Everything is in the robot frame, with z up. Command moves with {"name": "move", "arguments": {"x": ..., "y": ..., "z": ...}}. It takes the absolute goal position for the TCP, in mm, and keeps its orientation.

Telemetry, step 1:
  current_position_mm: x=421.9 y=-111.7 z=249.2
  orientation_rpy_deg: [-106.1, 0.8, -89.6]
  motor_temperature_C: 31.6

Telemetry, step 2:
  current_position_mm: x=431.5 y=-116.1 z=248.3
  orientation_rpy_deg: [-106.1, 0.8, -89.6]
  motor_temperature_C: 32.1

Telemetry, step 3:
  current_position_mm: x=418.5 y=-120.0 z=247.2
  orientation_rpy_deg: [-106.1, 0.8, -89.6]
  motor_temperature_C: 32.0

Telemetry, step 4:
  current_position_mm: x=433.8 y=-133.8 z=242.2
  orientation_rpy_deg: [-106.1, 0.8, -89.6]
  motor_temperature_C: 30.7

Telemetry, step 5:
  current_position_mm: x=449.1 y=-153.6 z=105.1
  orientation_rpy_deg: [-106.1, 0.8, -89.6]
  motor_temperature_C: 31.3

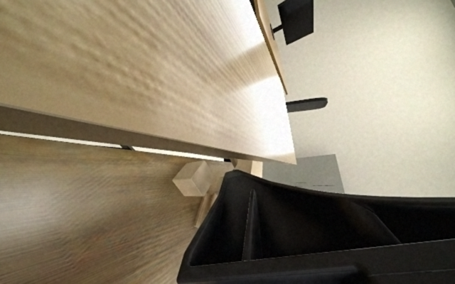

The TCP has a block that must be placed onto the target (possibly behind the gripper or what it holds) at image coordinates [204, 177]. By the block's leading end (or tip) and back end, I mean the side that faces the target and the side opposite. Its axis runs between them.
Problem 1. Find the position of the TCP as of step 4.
x=433.8 y=-133.8 z=242.2
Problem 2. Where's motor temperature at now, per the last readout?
31.3 C
